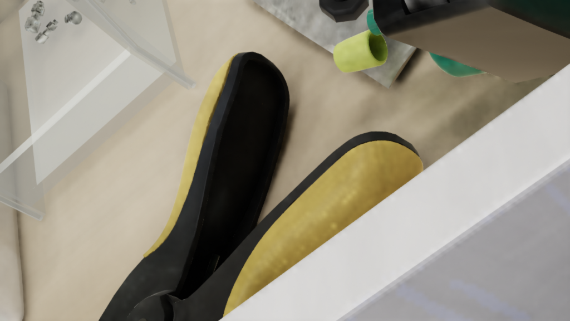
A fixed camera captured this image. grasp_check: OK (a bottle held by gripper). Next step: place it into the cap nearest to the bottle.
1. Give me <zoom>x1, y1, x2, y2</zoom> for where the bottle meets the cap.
<zoom>340, 0, 440, 100</zoom>
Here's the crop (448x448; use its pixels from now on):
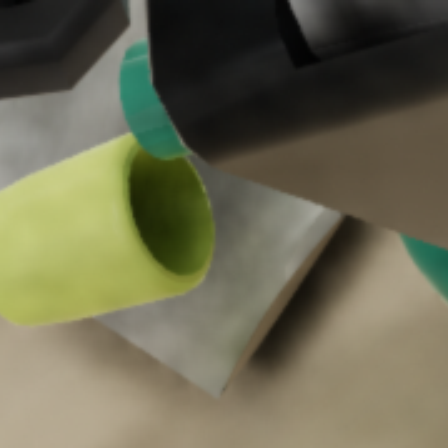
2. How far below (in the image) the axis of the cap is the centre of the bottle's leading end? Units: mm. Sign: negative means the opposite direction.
-7.6
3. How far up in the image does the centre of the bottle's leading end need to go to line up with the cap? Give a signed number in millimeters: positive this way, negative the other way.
-7.6
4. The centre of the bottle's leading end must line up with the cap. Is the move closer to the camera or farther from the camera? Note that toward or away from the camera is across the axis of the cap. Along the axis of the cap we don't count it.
farther
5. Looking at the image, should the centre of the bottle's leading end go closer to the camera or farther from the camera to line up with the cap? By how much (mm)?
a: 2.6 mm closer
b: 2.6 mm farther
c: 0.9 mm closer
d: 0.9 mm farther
d
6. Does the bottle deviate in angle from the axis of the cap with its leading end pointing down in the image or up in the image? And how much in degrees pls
up, 3°
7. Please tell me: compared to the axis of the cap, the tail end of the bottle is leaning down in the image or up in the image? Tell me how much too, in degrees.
down, 3°
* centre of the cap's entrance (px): [169, 209]
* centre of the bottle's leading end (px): [156, 99]
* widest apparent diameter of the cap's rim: 139 px
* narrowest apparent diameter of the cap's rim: 75 px
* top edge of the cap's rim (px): [148, 142]
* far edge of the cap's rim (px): [205, 197]
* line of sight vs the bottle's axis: 56°
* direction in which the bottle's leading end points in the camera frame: [-0.75, 0.14, 0.64]
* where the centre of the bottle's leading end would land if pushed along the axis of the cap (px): [129, 108]
